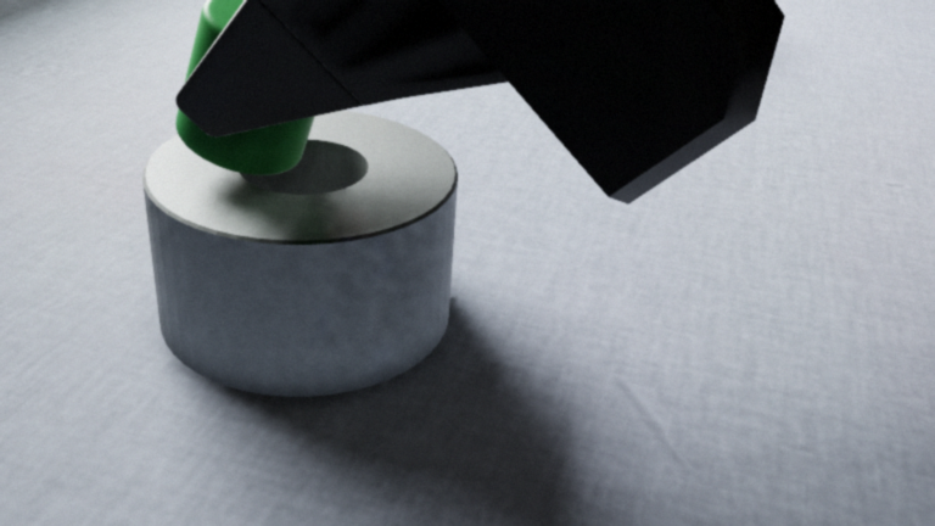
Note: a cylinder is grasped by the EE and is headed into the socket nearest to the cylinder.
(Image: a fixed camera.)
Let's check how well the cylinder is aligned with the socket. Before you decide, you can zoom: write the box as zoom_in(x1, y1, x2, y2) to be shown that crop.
zoom_in(10, 0, 490, 480)
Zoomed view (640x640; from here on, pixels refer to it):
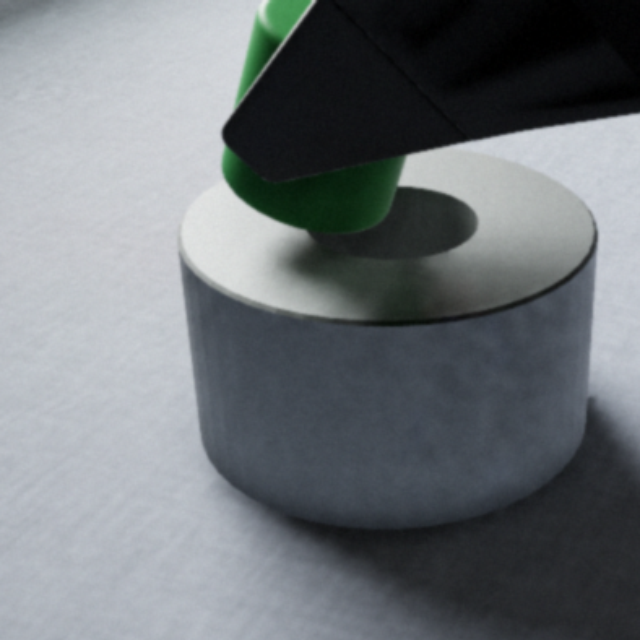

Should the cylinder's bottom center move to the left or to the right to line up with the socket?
right

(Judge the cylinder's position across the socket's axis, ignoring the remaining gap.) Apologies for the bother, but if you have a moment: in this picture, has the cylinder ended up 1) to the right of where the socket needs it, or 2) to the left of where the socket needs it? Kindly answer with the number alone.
2

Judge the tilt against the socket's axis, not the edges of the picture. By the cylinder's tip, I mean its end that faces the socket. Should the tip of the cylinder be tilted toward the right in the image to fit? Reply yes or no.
yes

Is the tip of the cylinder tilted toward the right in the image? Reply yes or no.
no

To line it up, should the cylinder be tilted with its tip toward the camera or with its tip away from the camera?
Tilt it 7° with its tip toward the camera.

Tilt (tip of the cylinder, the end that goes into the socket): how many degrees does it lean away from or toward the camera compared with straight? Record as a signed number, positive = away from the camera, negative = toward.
7°

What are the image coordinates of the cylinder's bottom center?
[306, 187]

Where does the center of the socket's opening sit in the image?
[392, 220]

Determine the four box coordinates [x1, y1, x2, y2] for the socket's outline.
[305, 185, 478, 259]

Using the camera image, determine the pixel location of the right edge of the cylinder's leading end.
[388, 206]

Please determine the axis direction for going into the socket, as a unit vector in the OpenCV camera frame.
[-0.06, 0.86, 0.51]

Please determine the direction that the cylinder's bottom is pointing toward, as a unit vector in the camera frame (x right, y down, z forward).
[-0.36, 0.76, 0.53]

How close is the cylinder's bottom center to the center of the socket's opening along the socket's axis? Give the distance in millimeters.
6.5 mm

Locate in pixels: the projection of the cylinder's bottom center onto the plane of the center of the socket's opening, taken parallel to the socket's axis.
[308, 222]
